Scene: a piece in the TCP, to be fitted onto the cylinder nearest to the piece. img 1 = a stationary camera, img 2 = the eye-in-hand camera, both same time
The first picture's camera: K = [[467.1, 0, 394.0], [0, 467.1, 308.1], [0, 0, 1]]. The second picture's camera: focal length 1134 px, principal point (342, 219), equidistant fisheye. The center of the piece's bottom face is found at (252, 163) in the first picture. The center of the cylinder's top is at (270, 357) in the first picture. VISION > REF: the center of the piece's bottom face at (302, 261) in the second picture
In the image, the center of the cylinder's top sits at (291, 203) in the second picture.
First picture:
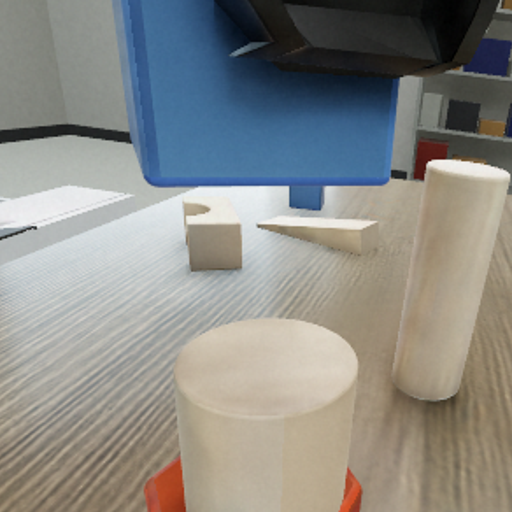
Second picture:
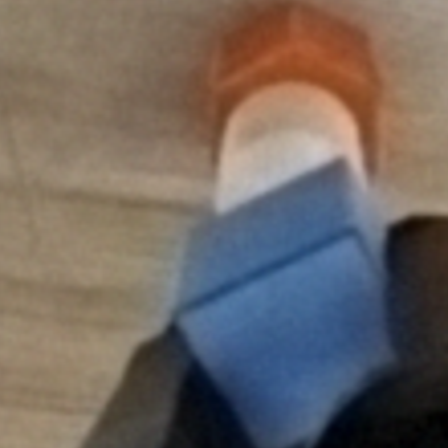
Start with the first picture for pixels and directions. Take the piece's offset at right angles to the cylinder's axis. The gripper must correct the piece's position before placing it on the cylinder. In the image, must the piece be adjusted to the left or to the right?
To the right
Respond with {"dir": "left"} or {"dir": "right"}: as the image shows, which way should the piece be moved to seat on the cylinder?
{"dir": "right"}
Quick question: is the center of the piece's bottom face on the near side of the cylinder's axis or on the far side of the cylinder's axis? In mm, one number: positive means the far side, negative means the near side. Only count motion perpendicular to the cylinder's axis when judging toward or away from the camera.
+2.1
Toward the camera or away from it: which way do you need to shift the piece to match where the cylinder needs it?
Toward
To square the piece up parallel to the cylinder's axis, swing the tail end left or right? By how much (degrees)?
right, 1°
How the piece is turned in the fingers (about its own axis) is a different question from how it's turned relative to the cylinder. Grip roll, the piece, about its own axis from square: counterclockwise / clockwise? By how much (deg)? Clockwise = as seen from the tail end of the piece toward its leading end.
clockwise, 1°
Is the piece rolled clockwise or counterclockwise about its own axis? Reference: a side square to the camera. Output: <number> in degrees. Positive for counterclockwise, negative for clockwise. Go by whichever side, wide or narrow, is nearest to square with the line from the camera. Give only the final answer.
+14
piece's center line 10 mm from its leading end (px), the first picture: (249, 82)
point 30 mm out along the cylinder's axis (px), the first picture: (270, 169)
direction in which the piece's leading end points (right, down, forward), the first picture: [-0.10, 0.89, 0.44]
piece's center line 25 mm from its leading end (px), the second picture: (305, 336)
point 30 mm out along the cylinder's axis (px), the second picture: (293, 276)
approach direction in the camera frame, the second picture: [-0.05, -0.41, 0.91]
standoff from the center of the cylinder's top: 30.3 mm
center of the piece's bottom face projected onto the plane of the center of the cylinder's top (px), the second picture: (299, 190)
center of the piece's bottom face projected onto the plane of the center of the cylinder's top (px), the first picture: (255, 351)
